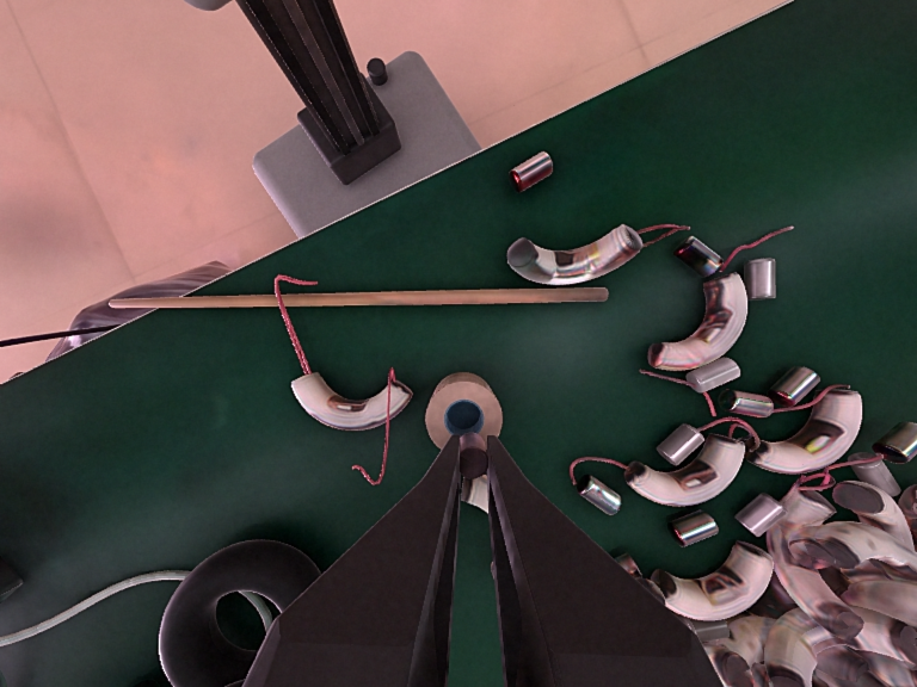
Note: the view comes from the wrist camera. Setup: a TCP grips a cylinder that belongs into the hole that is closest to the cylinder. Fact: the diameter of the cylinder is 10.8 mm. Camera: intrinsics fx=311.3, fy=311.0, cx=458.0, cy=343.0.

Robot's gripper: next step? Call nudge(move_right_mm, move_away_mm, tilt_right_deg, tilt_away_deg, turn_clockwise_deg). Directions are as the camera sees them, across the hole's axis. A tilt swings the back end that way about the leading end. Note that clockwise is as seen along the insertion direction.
nudge(-1.9, -9.4, 0, 2, 0)

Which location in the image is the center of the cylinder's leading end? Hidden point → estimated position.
(471, 445)

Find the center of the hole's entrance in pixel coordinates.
(464, 419)

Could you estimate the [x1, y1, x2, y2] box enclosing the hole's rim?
[446, 401, 482, 437]

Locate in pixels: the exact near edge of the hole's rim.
(462, 401)

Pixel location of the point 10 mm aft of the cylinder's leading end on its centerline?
(471, 454)

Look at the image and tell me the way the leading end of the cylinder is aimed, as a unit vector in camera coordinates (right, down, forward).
[0.01, 0.01, 1.00]

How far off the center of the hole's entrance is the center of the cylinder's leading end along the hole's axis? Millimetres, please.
Can't tell exactly from nearly end-on: roughly 2 to 17 mm. A side view would settle it.

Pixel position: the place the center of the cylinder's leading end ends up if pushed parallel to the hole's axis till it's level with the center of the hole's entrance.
(470, 441)

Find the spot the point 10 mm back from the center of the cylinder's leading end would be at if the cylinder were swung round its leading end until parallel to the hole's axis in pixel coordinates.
(472, 454)
